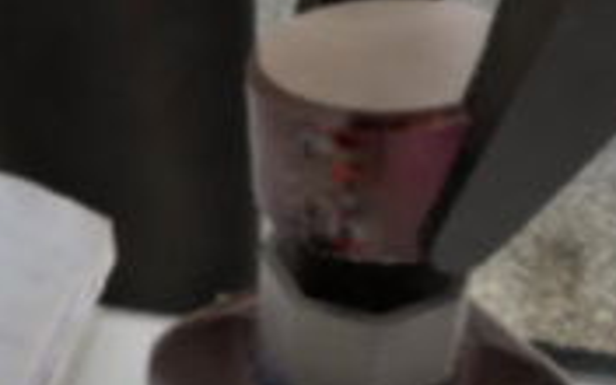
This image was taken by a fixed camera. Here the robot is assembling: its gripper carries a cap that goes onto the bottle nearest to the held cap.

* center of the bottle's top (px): [367, 247]
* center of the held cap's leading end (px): [391, 185]
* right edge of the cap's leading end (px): [530, 187]
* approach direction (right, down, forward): [-0.03, 0.80, 0.60]
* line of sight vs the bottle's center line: 49 degrees
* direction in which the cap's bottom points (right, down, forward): [0.03, 0.85, 0.53]
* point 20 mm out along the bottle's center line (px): [378, 81]
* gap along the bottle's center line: 7.1 mm
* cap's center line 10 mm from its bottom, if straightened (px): [398, 100]
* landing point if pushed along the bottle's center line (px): [387, 239]
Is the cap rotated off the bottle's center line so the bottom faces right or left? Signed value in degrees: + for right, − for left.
4
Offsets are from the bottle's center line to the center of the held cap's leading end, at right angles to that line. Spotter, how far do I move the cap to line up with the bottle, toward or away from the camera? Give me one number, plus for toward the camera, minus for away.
+1.6 mm
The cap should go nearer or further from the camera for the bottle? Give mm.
Nearer, 1.6 mm.
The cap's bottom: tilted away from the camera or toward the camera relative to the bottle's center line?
toward
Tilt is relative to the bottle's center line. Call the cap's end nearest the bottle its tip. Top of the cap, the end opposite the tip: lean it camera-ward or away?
Camera-ward
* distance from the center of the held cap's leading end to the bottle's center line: 2.5 mm
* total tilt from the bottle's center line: 6 degrees
